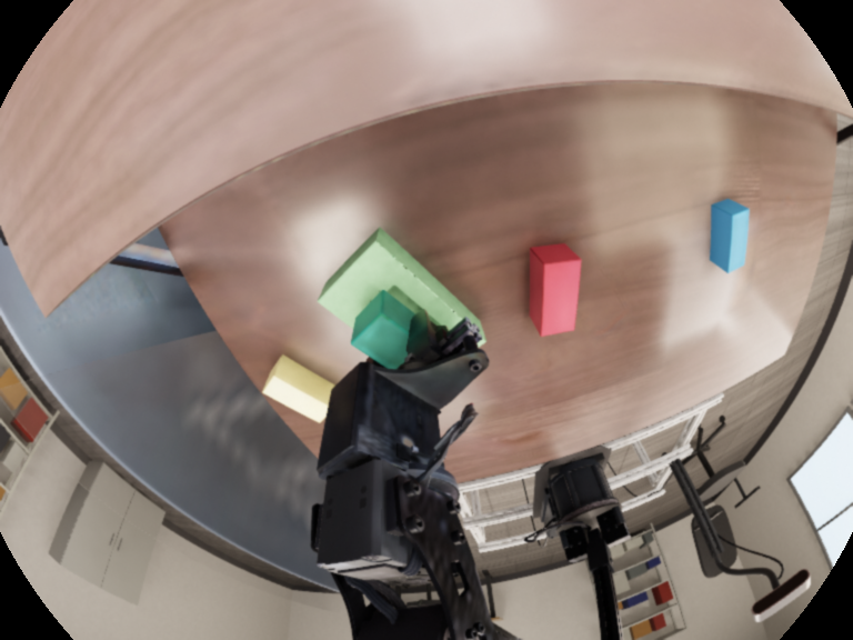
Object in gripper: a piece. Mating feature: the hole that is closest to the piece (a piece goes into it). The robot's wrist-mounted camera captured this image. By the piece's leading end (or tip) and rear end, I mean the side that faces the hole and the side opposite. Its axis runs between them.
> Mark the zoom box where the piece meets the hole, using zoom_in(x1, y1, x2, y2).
zoom_in(320, 260, 490, 430)
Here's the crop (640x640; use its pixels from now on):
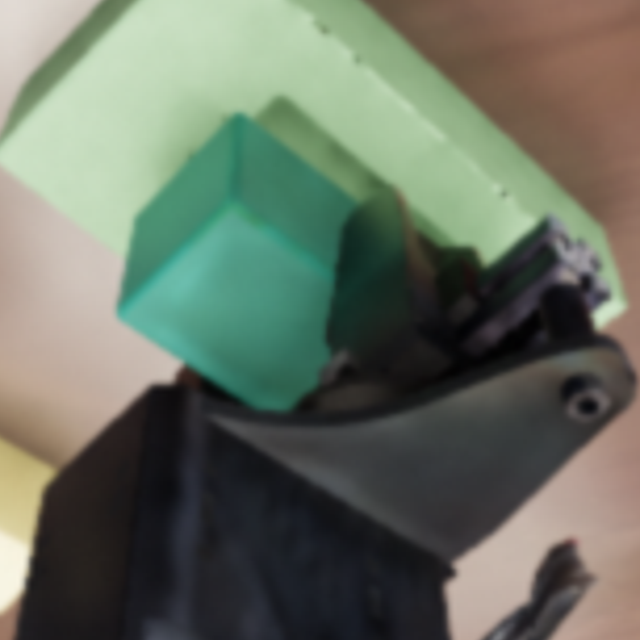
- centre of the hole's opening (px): [346, 248]
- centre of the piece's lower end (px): [316, 261]
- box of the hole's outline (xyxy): [164, 91, 516, 381]
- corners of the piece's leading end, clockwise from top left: [238, 105], [492, 302], [383, 393], [130, 217]
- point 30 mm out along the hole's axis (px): [348, 353]
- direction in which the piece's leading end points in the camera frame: [-0.07, -0.55, 0.83]
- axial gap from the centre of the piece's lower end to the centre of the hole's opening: 7.5 mm
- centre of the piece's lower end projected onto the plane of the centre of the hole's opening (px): [316, 237]
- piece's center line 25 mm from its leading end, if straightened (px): [316, 351]
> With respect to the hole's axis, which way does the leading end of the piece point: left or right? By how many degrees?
left, 1°
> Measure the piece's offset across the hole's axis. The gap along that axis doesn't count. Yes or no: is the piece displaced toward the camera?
Yes
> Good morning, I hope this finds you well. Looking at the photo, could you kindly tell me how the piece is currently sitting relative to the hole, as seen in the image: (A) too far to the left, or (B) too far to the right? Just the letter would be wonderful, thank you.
A
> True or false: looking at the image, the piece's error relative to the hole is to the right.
False
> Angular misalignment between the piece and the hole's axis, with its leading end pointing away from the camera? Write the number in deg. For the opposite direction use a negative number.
+1
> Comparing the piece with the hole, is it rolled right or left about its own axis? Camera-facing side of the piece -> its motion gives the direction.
left
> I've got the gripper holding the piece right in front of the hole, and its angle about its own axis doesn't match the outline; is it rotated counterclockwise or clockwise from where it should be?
It's rotated 2° counterclockwise from where it should be.
